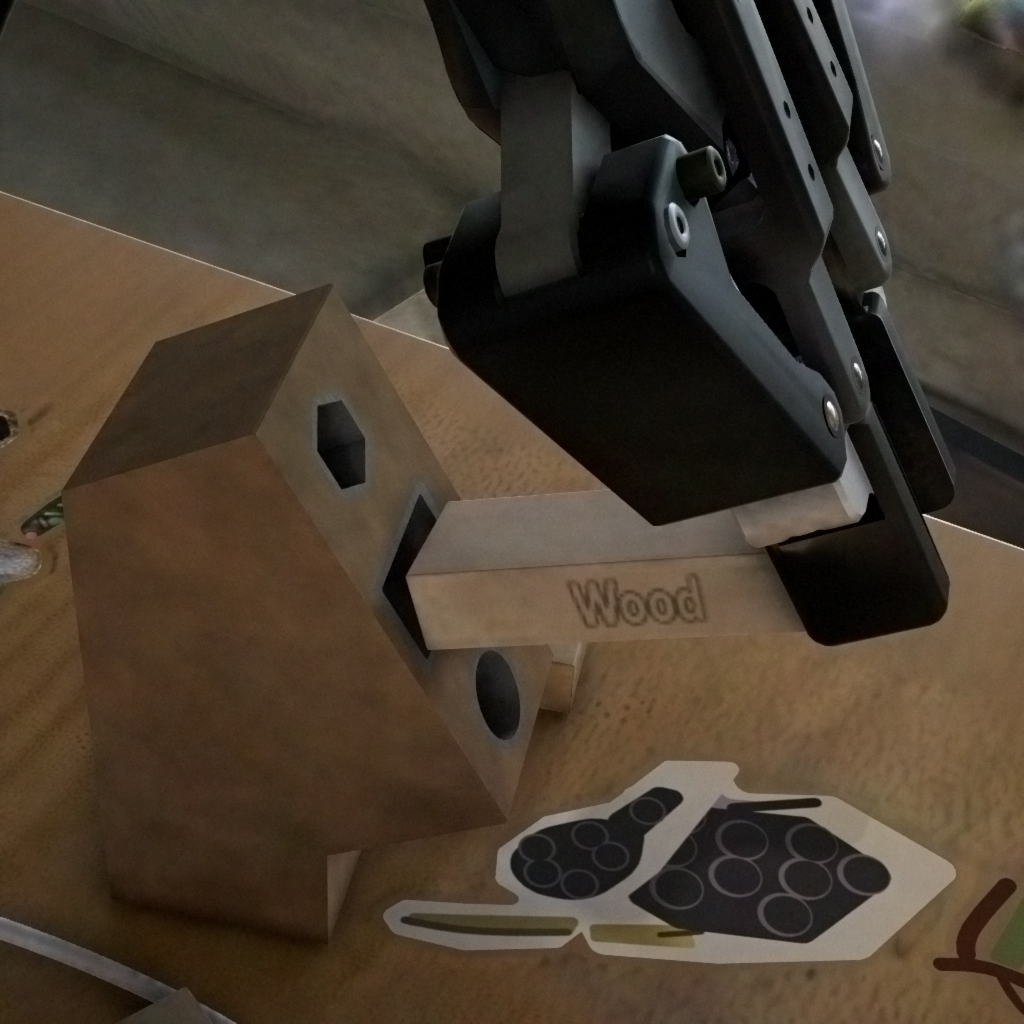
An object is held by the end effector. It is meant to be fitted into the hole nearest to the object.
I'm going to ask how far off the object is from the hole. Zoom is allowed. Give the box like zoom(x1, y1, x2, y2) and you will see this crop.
zoom(320, 350, 900, 930)
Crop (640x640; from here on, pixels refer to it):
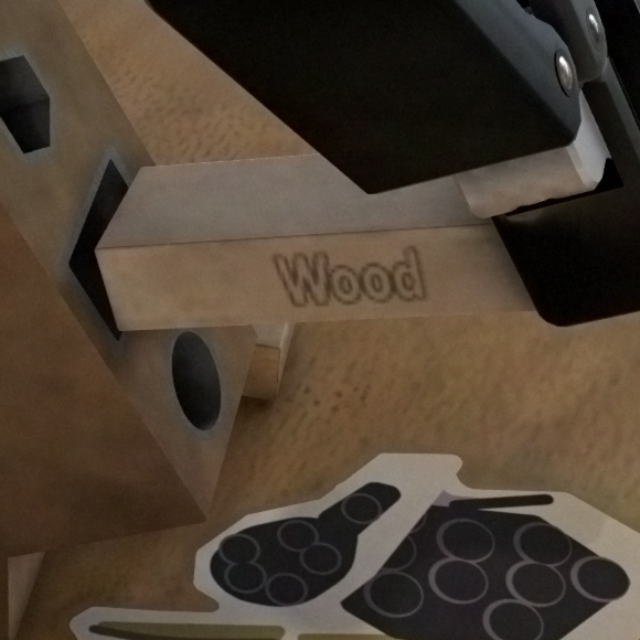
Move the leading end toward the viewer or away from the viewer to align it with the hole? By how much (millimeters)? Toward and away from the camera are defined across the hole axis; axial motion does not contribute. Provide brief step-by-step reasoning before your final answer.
Leading end at (128, 247), hole at (114, 248)
Gap along the axis ≈ 2.7 mm
Pushed straight in, it lands at (113, 251)
Its miss has a component of 1.5 px toward the viewer
Scale that way ≈ 3.1 px/mm
Offset = 1.5 / 3.1 = 0.5 mm
Final answer: away, 0.5 mm
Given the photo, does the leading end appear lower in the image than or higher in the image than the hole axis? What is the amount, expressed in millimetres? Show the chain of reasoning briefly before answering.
Leading end at (128, 247), hole at (114, 248)
Gap along the axis ≈ 2.7 mm
Pushed straight in, it lands at (113, 251)
Its miss has a component of 2.6 px toward the bottom of the picture
Scale that way ≈ 6.54 px/mm
Offset = 2.6 / 6.54 = 0.4 mm
Final answer: lower, 0.4 mm
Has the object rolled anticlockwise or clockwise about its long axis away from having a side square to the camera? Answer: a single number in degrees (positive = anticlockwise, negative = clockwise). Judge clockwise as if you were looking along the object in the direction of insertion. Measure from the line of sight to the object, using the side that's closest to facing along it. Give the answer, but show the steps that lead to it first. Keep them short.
Across its leading end, its midline runs from (116, 206) to (140, 287)
Square to the camera, that would run from (125, 199) to (131, 295)
So it's rolled about 31° anticlockwise
Final answer: 31
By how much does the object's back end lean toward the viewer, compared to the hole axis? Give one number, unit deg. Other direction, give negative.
-6
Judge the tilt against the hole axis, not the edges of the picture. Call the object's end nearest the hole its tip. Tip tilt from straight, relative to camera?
6° toward the camera.
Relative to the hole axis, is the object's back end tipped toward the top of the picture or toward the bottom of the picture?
down
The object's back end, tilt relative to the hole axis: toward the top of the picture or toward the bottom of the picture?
down
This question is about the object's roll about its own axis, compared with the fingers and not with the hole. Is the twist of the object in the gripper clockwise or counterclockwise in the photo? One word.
clockwise
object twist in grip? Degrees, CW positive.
+7°
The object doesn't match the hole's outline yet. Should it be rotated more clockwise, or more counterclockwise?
It should be rotated more counterclockwise.
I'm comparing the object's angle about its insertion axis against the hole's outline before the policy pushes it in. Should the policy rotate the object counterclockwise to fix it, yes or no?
Yes.
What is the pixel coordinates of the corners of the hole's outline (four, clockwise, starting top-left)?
(110, 157), (156, 234), (118, 343), (67, 264)
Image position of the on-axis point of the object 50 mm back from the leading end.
(449, 227)
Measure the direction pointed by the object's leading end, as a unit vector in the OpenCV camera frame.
[-0.94, 0.07, 0.33]
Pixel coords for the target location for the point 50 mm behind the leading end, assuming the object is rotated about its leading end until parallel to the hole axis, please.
(430, 172)
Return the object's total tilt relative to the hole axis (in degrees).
11°
